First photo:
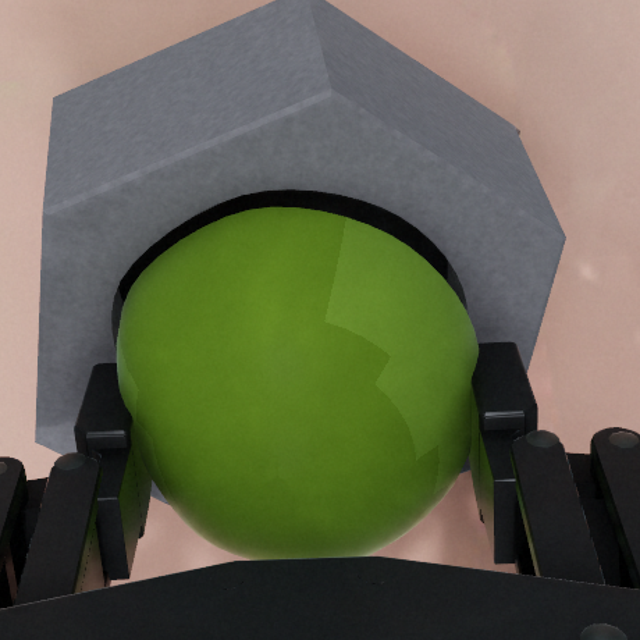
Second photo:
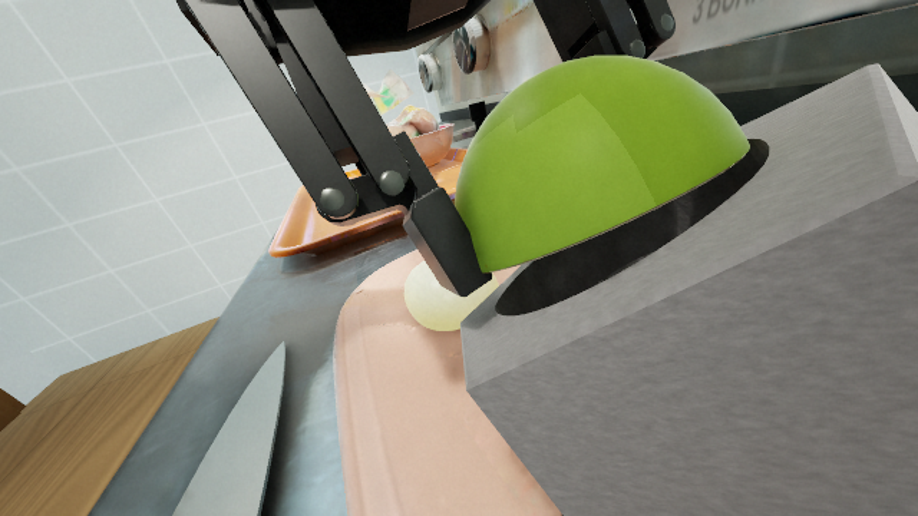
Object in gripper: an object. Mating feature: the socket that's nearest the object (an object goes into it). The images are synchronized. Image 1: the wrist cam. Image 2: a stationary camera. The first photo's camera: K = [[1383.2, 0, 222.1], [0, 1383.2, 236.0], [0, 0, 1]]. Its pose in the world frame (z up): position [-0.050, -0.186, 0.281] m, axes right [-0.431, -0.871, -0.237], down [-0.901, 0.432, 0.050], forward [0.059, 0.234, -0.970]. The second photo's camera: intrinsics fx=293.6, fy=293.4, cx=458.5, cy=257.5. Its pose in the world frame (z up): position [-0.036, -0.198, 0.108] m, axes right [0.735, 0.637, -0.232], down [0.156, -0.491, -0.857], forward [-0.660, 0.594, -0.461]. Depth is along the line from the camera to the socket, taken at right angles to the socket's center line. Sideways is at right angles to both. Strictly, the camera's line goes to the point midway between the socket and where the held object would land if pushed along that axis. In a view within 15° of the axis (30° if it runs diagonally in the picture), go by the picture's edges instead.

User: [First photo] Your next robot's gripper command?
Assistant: Swing the object's tail end 8° right and 8° away from the camera, pivoting on its leading end. Then slide it straight in.
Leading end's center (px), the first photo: (297, 373)
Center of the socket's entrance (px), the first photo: (290, 346)
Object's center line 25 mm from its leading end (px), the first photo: (286, 477)
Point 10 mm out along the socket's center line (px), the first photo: (297, 389)
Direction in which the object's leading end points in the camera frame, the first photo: [0.11, -0.47, 0.88]
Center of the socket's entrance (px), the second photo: (598, 235)
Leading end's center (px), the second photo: (579, 215)
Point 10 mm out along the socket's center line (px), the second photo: (570, 198)
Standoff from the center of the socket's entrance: 0.59 cm
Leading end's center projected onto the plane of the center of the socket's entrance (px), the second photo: (595, 236)
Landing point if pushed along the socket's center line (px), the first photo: (293, 348)
